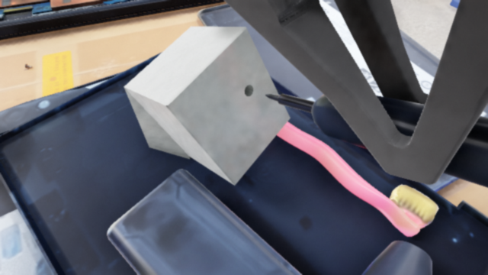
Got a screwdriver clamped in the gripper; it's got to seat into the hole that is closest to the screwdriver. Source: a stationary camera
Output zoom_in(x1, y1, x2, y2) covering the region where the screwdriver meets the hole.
zoom_in(240, 40, 340, 140)
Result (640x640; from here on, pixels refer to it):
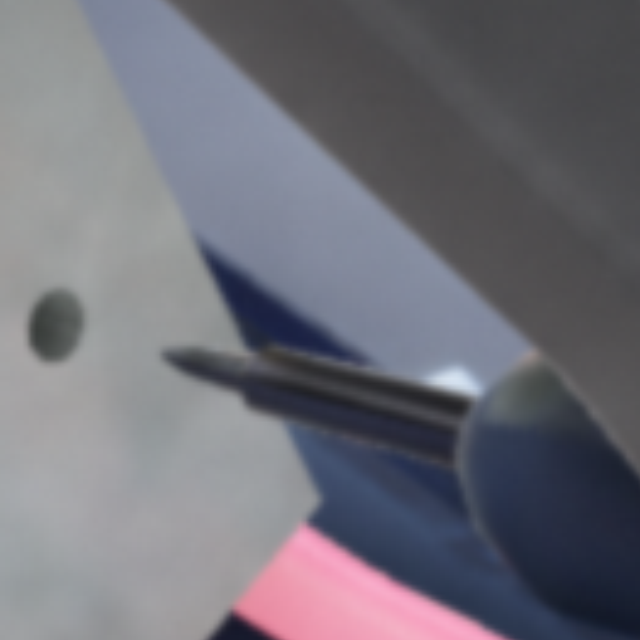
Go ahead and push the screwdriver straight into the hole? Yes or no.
Yes. It's lined up and straight, so push it straight in.
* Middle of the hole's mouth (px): [56, 326]
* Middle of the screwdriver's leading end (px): [164, 354]
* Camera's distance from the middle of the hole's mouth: 14.8 cm
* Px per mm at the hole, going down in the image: 12.7
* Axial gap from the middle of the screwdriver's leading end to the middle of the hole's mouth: 12.4 mm
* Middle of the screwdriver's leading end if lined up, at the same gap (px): [165, 353]
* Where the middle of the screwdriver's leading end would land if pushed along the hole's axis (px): [56, 327]
